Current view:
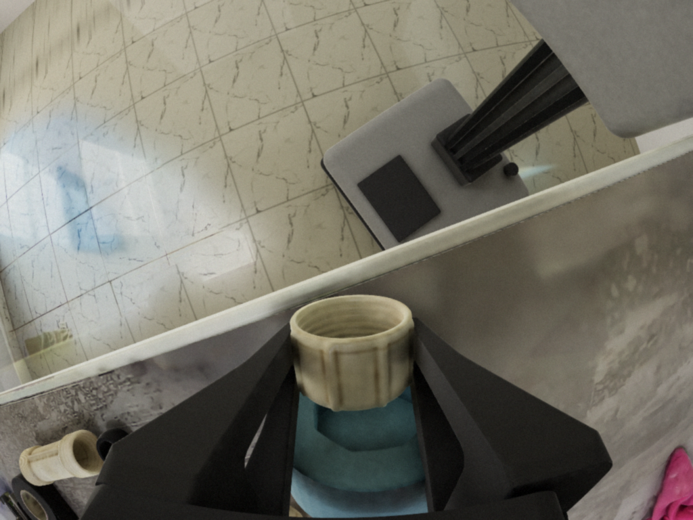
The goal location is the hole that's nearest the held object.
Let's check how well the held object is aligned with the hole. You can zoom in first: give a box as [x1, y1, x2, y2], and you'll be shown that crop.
[210, 280, 450, 520]
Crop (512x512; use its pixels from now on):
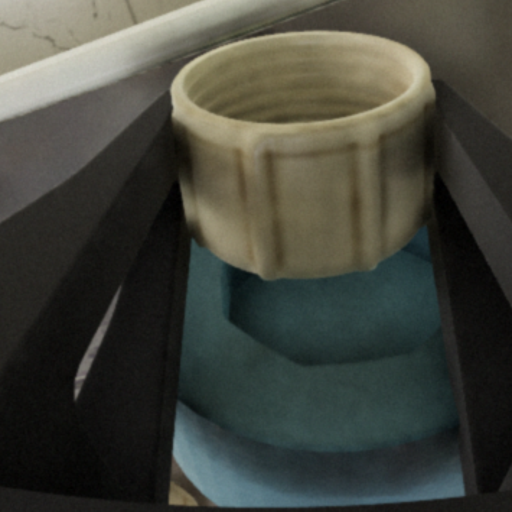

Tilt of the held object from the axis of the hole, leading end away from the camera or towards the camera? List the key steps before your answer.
If it were straight, the held object would be seen about 50° from end-on
It's seen about 57° from end-on
Its rear end leans 57 - 50 = 7° away from the camera, so its leading end points towards the camera
Final answer: Towards

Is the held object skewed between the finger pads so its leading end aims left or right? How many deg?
1 degree right
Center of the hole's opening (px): [342, 271]
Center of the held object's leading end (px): [310, 216]
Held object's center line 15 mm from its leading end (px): [304, 133]
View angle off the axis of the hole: 46 degrees
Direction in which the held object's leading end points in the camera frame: [0.07, 0.97, 0.22]
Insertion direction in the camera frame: [0.07, 0.94, 0.34]
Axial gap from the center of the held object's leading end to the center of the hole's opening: 13.3 mm
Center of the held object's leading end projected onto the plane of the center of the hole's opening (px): [314, 276]
